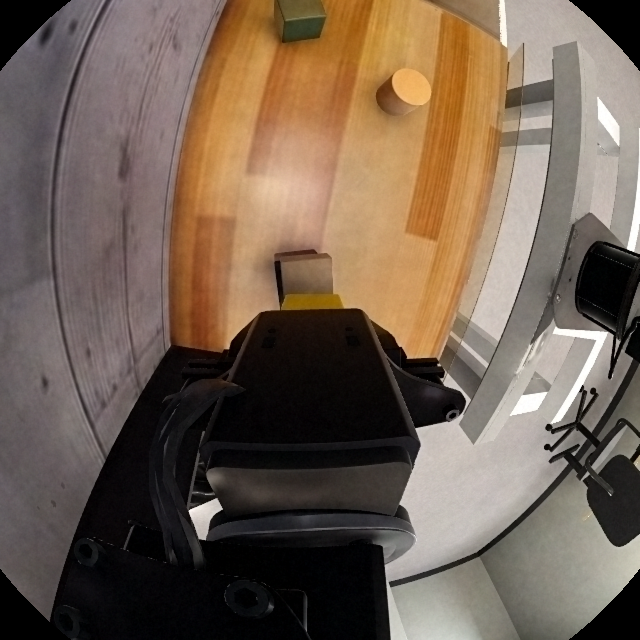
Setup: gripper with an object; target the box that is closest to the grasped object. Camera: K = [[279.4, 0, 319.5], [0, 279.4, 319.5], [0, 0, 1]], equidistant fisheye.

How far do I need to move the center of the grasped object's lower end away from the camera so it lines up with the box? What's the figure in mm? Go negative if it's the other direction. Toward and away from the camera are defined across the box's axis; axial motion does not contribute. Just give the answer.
0
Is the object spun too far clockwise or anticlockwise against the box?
clockwise
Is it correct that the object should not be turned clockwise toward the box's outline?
Yes
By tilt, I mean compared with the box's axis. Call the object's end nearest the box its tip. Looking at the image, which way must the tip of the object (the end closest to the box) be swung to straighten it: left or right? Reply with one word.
left
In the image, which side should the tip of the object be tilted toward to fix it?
Left
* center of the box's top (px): (309, 310)
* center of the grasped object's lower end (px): (312, 320)
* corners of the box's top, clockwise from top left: (279, 261), (332, 257), (335, 352), (289, 357)
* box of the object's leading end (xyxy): [285, 293, 339, 346]
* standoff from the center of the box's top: 15 mm
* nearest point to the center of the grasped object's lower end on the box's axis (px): (313, 320)
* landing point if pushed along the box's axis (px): (309, 310)
